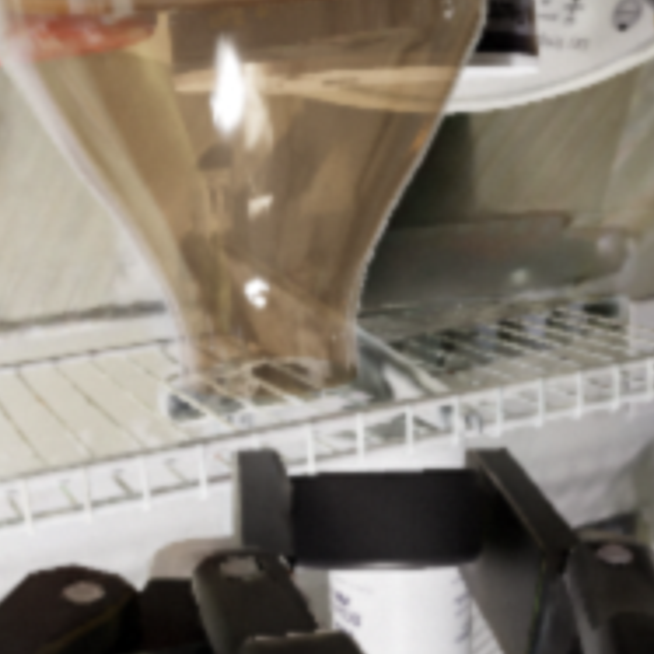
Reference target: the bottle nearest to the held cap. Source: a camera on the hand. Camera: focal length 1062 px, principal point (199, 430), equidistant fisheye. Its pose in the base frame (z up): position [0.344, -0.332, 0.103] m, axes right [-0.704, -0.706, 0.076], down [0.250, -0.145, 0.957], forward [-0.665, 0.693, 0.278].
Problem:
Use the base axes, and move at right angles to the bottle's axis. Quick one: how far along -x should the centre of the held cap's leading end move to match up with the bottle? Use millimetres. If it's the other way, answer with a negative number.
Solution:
-11.3
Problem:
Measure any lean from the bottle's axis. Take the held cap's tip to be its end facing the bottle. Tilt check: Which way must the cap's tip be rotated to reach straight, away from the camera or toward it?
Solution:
The tip must be rotated 21° toward the camera.
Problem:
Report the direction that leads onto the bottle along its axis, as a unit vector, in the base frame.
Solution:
[0.00, 0.00, -1.00]
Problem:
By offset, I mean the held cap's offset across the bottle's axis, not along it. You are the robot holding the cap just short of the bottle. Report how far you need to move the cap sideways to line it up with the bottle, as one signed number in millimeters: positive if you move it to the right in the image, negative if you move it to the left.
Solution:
-15.9 mm
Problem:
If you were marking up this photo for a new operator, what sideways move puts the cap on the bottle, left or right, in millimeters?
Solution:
Left, 15.9 mm
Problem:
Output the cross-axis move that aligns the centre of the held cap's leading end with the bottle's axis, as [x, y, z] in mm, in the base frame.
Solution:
[11.3, 11.4, 0.0]
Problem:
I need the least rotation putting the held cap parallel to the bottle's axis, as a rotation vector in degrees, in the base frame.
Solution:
[-12, -17, 0]
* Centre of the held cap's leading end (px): (382, 472)
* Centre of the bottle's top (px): (270, 375)
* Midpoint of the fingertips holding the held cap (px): (369, 497)
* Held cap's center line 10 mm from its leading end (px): (383, 539)
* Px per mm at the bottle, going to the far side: 1.6
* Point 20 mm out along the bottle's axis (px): (277, 503)
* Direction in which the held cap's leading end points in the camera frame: [-0.02, -1.00, 0.07]
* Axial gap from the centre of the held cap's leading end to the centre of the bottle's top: 16.3 mm
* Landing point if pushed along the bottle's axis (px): (378, 367)
